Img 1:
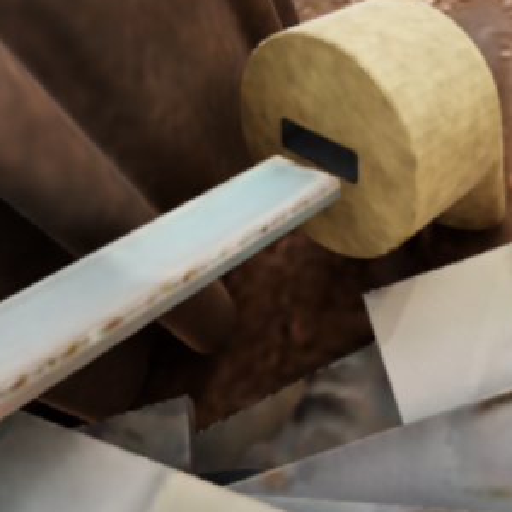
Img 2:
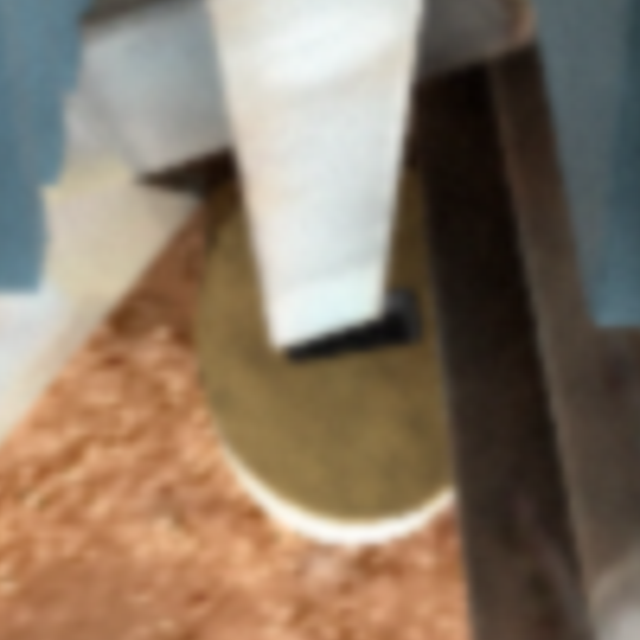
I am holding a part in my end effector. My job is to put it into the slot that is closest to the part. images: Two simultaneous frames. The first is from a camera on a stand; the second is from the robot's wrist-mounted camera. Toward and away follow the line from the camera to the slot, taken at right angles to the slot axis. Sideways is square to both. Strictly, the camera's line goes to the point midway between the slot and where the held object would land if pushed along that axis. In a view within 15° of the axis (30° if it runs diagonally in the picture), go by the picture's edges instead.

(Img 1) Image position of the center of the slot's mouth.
[317, 149]
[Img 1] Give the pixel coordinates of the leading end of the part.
[306, 175]
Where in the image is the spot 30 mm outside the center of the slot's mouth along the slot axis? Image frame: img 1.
[215, 206]
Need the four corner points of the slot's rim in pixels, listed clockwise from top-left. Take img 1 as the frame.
[283, 118], [355, 152], [354, 183], [284, 146]
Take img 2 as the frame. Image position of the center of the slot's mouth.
[352, 324]
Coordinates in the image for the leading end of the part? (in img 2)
[323, 316]
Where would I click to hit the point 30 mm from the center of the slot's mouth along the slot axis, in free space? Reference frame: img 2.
[357, 285]
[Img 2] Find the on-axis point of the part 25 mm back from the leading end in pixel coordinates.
[322, 287]
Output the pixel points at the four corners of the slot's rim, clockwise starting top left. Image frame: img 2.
[286, 309], [409, 289], [419, 340], [293, 361]
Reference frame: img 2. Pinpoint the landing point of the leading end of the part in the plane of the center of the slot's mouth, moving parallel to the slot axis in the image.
[322, 327]
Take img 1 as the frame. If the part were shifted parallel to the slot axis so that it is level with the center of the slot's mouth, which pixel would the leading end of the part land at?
[334, 159]
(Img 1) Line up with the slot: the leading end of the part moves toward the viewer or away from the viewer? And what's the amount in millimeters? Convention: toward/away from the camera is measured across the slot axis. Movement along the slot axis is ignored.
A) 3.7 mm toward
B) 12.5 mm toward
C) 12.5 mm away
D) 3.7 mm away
D
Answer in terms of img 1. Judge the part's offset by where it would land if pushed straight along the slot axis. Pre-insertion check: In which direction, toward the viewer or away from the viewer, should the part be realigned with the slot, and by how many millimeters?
Away from the viewer, 3.7 mm
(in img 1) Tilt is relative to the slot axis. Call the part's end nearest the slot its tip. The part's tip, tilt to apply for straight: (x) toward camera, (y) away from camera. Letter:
x
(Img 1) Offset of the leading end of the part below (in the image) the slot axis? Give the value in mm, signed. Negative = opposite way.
3.8
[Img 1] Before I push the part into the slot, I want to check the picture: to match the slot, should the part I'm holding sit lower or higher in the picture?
higher
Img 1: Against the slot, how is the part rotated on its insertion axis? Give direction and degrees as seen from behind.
Anticlockwise 7°
